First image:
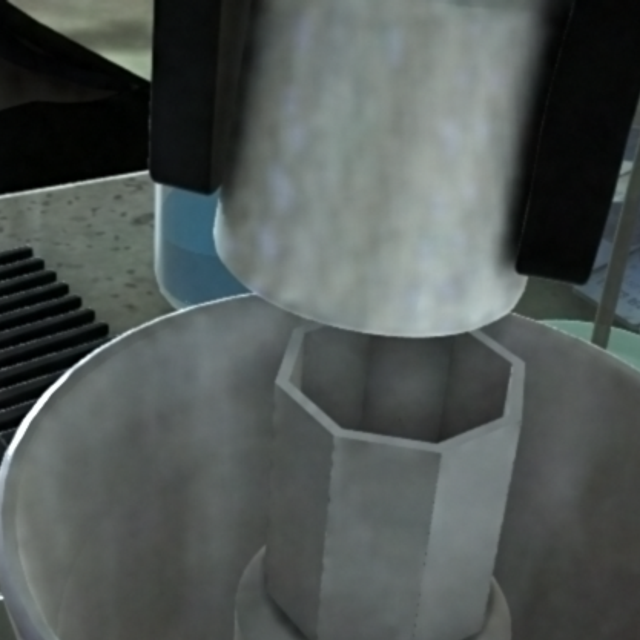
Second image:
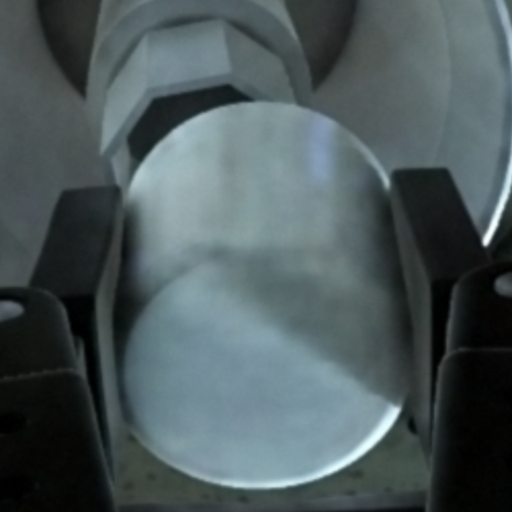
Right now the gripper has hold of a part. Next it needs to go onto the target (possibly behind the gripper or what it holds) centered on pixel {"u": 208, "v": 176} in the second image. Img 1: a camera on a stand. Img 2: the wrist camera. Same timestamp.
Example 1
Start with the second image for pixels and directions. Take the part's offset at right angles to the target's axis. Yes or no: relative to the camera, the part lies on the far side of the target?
Yes

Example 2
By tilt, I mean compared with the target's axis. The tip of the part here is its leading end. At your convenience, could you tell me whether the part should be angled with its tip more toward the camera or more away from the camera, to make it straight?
Away

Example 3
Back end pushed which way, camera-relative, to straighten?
Toward the camera.

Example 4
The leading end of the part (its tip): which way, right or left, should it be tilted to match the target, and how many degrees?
Left, 4°

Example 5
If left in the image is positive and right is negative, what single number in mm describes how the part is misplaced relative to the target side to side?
-6 mm

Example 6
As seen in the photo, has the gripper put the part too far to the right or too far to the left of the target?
It has put it too far to the right.

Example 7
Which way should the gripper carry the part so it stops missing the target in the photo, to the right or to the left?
It should carry it to the left.
